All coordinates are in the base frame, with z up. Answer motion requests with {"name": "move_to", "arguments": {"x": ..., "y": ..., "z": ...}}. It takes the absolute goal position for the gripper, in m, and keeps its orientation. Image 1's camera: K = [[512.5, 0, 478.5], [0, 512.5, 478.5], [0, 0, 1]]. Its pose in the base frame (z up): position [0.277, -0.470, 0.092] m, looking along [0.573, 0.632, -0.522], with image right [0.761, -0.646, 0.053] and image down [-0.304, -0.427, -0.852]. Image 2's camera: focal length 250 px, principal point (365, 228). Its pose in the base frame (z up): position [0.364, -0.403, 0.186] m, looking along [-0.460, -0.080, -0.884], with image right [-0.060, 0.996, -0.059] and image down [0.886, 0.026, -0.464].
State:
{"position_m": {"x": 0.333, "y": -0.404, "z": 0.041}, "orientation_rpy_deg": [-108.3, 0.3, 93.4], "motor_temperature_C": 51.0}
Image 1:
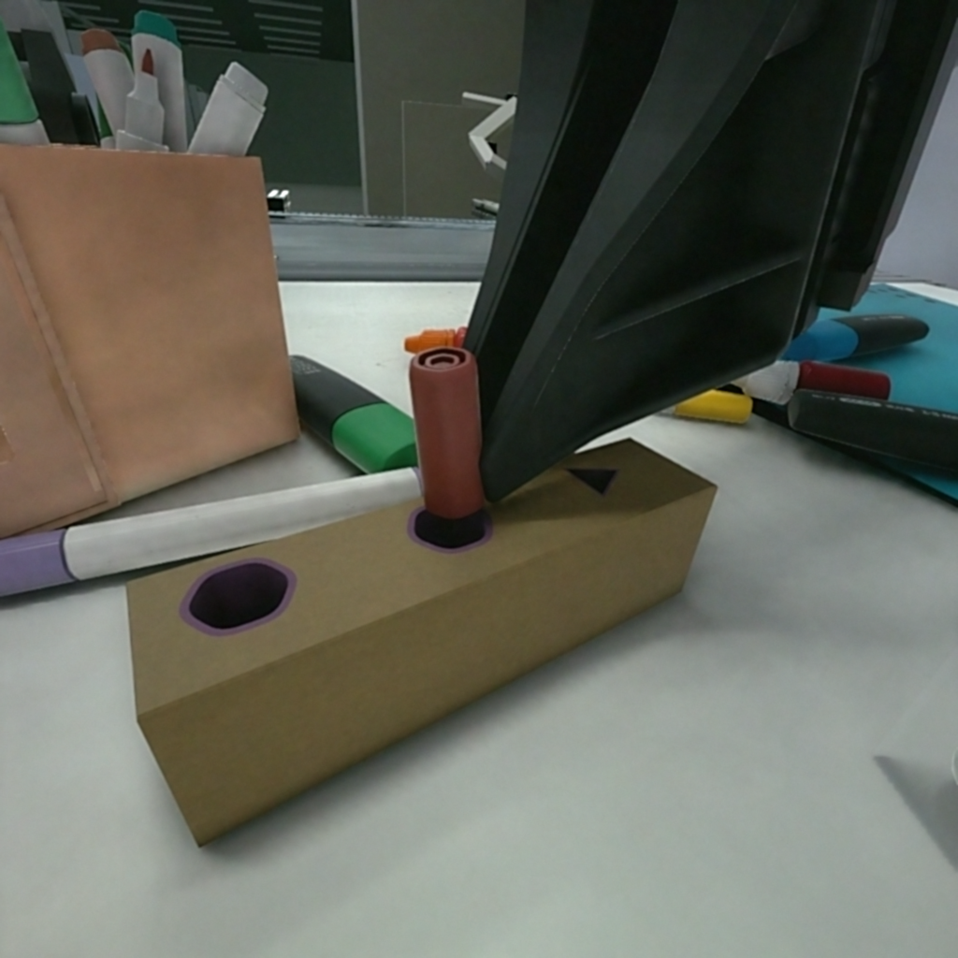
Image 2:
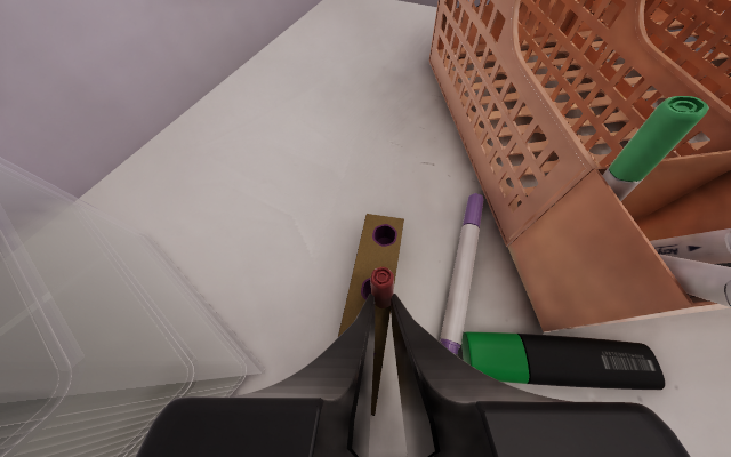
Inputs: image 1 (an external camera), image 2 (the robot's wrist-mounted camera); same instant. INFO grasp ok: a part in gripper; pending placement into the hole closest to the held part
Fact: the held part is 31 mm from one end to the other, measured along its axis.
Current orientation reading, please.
[-108.3, 0.3, 93.4]
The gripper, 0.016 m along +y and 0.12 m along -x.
{"name": "move_to", "arguments": {"x": 0.213, "y": -0.388, "z": 0.041}}
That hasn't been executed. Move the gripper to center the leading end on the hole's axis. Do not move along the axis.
{"name": "move_to", "arguments": {"x": 0.328, "y": -0.409, "z": 0.041}}
